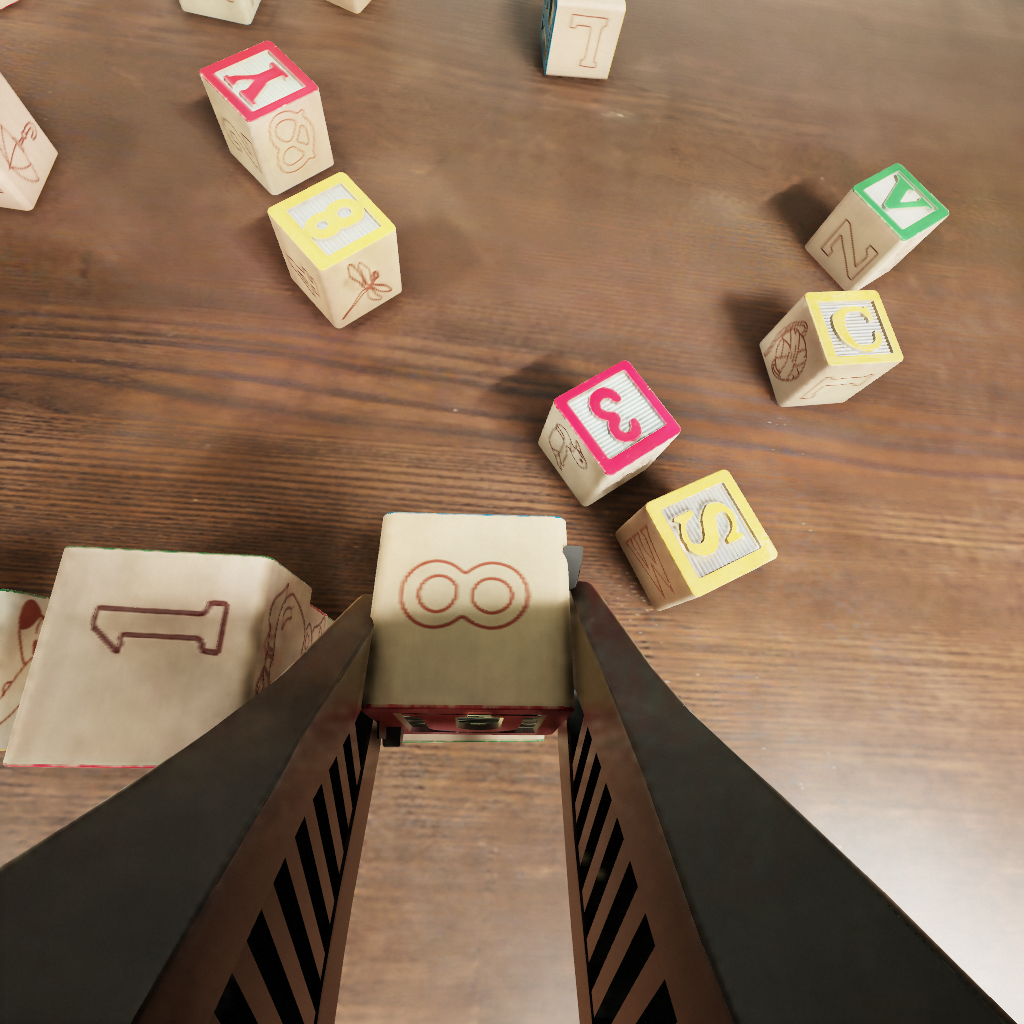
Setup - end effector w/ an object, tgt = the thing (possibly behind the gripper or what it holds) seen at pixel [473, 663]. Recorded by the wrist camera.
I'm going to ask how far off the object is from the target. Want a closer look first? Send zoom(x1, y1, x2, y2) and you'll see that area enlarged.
zoom(320, 580, 610, 870)
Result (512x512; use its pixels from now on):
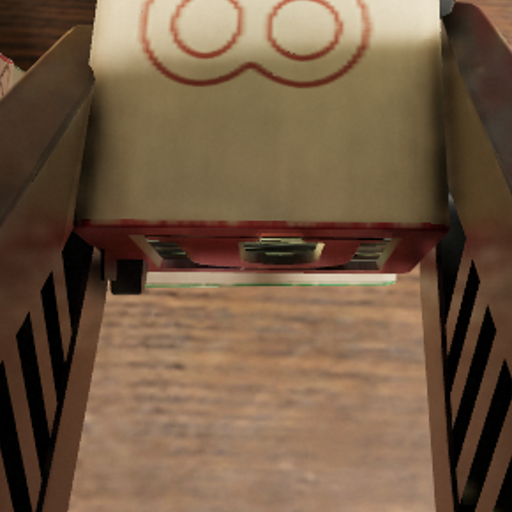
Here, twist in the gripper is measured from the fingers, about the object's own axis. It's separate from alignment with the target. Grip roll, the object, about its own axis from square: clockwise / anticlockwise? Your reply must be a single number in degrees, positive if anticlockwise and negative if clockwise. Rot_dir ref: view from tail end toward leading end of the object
-2
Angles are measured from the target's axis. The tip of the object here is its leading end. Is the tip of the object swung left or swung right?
It's swung right.
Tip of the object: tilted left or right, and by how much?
Right by 4°
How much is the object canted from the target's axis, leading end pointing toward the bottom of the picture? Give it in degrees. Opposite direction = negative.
10
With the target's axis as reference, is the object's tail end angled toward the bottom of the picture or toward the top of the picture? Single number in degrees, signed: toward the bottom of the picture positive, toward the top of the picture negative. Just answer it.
-10
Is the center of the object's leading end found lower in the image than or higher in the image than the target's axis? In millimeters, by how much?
2 mm higher
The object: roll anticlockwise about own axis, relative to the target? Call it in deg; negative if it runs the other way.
-1
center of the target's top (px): (271, 146)
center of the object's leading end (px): (271, 128)
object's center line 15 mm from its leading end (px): (270, 89)
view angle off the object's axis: 14°
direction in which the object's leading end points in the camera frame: [-0.05, 0.47, 0.88]
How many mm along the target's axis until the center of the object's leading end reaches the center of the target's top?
Can't tell exactly when looking along the axis: roughly 3 to 16 mm. A side view would settle it.
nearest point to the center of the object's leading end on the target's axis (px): (274, 144)
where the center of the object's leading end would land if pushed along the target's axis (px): (269, 131)
